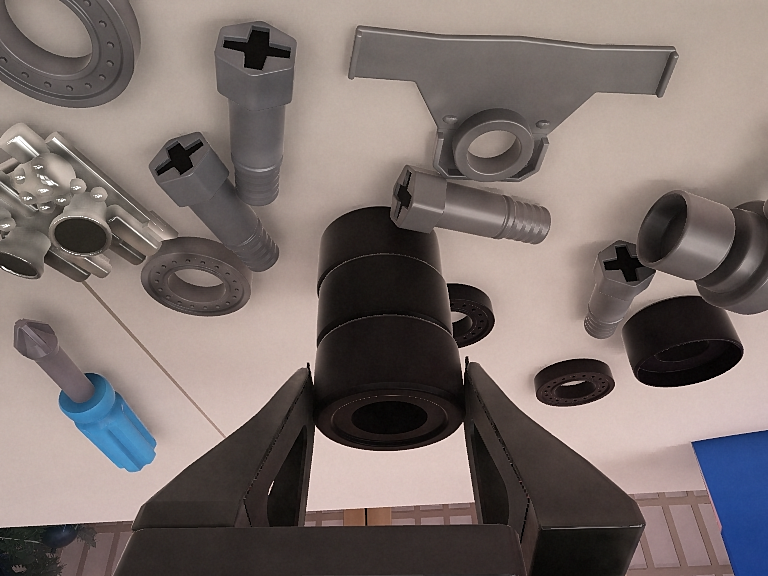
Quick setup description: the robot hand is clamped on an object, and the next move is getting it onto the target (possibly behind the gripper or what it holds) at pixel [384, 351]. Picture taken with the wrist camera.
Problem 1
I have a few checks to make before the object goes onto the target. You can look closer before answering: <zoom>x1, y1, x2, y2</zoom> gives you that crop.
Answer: <zoom>220, 240, 480, 500</zoom>
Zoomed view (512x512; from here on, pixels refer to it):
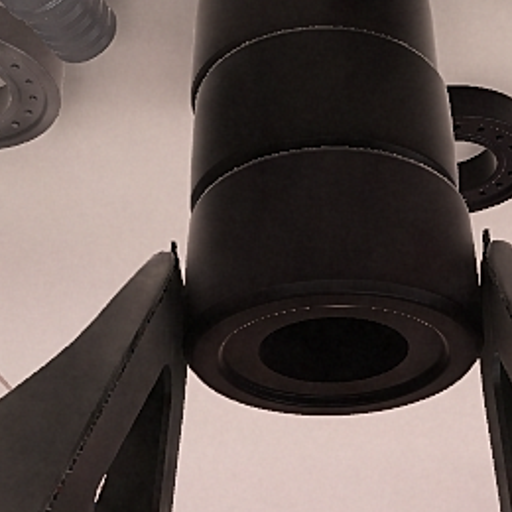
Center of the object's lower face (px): [329, 225]
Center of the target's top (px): [324, 218]
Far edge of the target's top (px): [326, 279]
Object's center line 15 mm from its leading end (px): [332, 310]
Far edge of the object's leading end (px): [331, 292]
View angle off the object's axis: 58°
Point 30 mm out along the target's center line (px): [329, 394]
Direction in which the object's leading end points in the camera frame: [-0.02, -0.78, 0.62]
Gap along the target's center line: 3 mm
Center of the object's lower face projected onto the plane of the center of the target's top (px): [329, 207]

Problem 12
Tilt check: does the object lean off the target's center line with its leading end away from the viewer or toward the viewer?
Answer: Away

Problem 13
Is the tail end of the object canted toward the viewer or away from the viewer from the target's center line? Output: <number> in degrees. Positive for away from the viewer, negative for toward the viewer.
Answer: -2

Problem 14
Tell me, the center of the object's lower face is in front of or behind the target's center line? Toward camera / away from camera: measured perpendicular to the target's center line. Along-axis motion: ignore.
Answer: In front

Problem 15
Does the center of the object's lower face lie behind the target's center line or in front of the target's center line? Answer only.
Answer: In front
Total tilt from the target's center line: 2°
